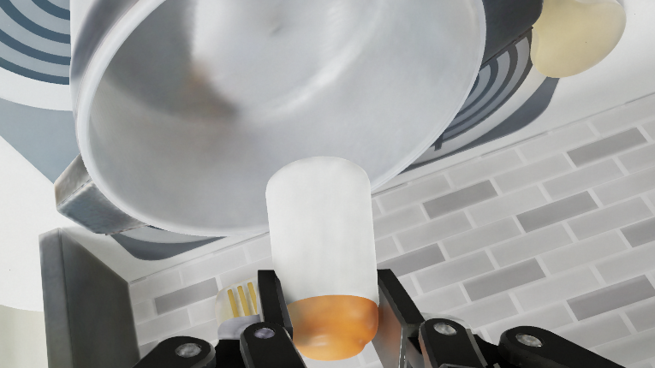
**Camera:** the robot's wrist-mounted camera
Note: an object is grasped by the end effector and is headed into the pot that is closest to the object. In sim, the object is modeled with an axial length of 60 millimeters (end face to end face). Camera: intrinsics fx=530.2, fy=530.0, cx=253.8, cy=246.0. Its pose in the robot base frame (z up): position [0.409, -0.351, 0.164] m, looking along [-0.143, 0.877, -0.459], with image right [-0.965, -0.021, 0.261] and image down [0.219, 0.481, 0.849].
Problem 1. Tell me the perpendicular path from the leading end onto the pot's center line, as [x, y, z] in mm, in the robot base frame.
[9.3, -21.0, 0.0]
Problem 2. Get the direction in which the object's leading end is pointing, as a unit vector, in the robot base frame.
[-0.23, -0.05, -0.97]
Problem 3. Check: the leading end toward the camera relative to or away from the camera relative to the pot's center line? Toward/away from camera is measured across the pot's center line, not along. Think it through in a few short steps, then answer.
Leading end at (316, 182), pot at (288, 129)
Gap along the axis ≈ 7.6 mm
Pushed straight in, it lands at (309, 164)
Its miss has a component of 41.1 px away from the camera
Scale that way ≈ 1.8 px/mm
Offset = 41.1 / 1.8 = 22.8 mm
Final answer: away
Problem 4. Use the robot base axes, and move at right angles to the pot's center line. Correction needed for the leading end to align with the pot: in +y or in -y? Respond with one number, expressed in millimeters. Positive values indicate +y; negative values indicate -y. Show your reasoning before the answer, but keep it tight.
Move right ≈ -2.1 mm, along [-0.95, -0.32, 0.00]
Move away from the camera ≈ -22.9 mm, along [-0.32, 0.95, 0.00]
y: -2.1 × -0.32 + -22.9 × 0.95 = -21.1 mm
Final answer: -21.1
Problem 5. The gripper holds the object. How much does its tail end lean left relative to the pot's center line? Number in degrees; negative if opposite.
14
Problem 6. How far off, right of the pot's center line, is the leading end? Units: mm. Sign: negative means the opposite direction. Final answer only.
2.1
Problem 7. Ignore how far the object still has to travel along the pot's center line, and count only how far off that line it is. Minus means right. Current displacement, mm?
-2.1 mm
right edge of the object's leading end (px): (366, 173)
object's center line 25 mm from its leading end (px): (322, 248)
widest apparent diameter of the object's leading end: 99 px
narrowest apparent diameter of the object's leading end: 53 px
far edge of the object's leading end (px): (325, 205)
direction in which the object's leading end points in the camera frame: [-0.03, -0.90, 0.44]
